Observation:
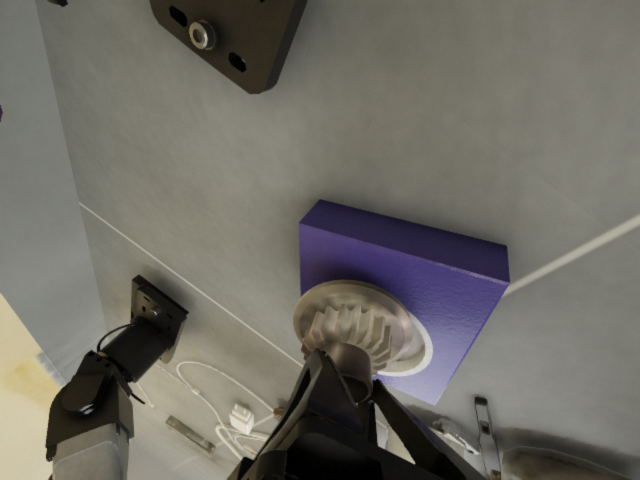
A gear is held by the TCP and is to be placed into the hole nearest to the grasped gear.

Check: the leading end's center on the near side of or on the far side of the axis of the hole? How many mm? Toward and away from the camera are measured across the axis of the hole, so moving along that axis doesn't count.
Near side, 23 mm
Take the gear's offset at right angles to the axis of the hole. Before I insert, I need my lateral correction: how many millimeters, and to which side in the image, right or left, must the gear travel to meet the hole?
15 mm, right
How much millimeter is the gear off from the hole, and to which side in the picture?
15 mm to the left
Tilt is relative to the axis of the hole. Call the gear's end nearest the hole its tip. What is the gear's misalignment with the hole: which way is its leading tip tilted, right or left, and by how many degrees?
Left, 12 degrees
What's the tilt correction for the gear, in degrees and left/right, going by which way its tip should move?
12° right
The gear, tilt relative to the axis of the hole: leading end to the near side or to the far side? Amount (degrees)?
Far side, 6°
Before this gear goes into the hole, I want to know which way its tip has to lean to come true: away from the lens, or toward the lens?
Toward the lens
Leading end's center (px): (351, 324)
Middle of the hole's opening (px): (369, 336)
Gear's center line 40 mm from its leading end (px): (344, 379)
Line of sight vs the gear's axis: 49°
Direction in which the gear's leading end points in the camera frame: [0.19, -0.54, 0.82]
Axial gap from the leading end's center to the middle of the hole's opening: 13 mm
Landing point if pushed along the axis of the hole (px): (357, 310)
